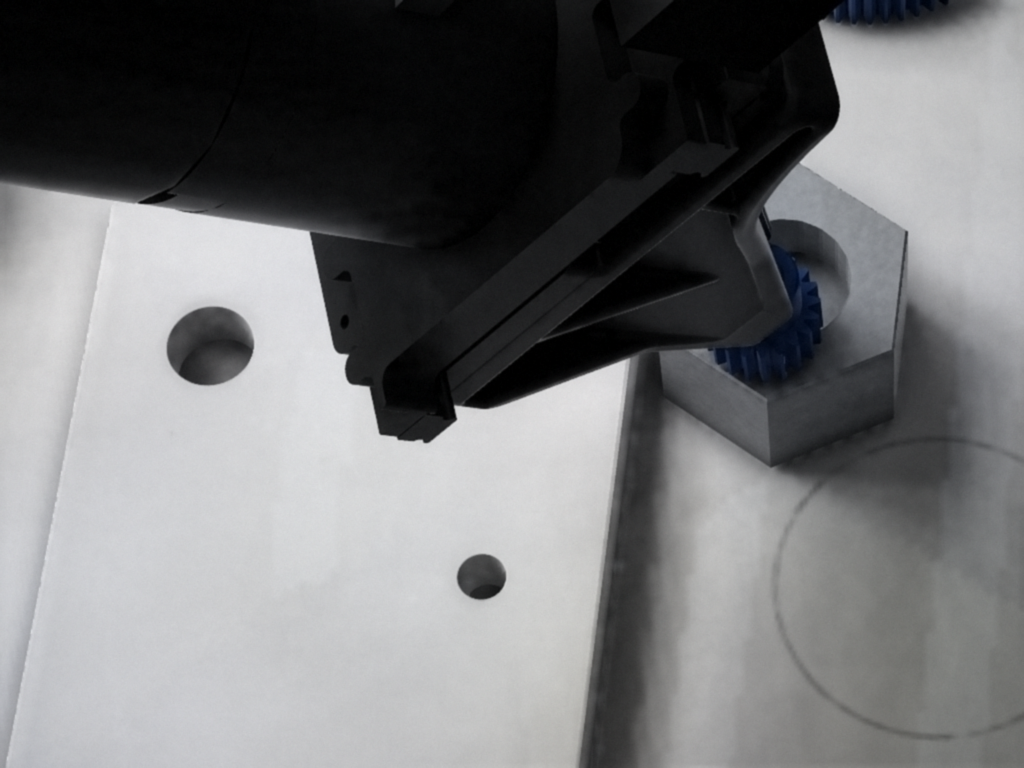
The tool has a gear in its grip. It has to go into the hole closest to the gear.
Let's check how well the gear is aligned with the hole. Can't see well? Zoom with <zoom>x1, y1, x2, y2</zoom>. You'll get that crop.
<zoom>614, 200, 1024, 610</zoom>
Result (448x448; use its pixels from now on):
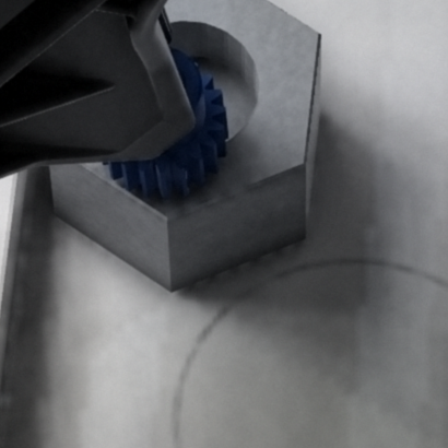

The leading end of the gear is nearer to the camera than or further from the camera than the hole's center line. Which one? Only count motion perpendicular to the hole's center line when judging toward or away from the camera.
nearer

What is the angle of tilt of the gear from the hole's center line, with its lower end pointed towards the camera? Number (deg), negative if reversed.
-1

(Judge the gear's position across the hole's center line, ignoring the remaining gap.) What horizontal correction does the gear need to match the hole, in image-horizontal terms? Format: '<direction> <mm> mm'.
right 4.1 mm

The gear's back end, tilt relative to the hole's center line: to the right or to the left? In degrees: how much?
left, 2 degrees

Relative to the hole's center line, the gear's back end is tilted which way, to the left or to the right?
left

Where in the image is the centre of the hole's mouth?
[184, 86]

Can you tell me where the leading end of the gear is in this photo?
[163, 140]

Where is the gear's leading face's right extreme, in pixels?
[228, 136]

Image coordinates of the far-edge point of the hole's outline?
[180, 21]

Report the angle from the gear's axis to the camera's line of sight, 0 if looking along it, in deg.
26 degrees

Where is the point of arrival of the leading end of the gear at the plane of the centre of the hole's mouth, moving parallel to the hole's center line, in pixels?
[163, 146]

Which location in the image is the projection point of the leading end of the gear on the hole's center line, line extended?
[184, 81]
